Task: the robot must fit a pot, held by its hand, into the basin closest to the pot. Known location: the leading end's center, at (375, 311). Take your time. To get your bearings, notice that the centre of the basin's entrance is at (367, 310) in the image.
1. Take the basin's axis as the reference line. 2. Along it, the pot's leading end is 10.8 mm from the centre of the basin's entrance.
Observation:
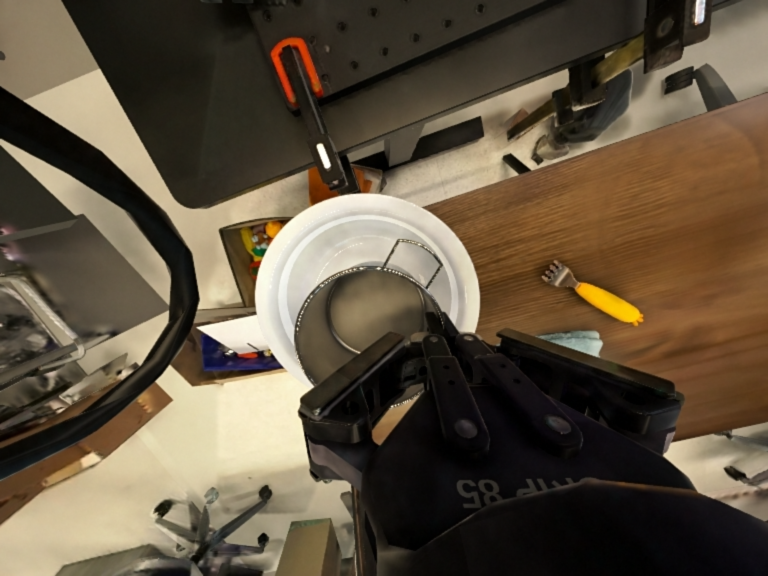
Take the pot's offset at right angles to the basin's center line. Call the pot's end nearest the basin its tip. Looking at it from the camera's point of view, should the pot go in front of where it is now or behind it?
behind

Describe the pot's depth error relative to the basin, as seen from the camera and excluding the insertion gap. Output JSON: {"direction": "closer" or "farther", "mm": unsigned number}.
{"direction": "closer", "mm": 4.6}

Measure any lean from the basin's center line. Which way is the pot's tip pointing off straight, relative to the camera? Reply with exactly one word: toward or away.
away

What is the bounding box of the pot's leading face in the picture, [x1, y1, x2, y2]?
[325, 261, 426, 358]

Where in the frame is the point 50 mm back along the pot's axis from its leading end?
(371, 333)

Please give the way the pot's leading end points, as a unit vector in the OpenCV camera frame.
[0.02, -0.20, 0.98]

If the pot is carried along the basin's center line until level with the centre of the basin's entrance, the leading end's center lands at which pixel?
(376, 307)

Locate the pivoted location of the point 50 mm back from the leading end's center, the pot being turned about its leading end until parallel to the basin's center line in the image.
(373, 340)

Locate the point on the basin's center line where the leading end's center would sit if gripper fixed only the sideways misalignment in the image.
(366, 315)
